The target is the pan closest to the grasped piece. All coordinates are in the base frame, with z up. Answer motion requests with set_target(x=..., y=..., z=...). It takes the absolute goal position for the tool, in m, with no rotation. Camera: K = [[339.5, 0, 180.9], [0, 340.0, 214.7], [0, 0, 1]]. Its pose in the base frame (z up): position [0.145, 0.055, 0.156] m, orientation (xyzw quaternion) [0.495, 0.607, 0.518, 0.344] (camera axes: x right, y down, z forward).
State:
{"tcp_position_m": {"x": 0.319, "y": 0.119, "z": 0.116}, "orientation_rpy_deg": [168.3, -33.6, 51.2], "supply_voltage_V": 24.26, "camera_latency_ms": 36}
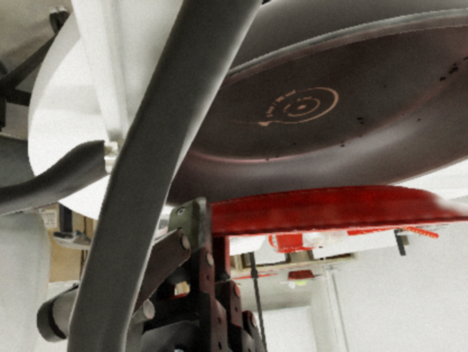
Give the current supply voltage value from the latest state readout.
24.26 V

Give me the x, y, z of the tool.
{"x": 0.319, "y": 0.119, "z": 0.116}

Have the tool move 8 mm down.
set_target(x=0.319, y=0.119, z=0.108)
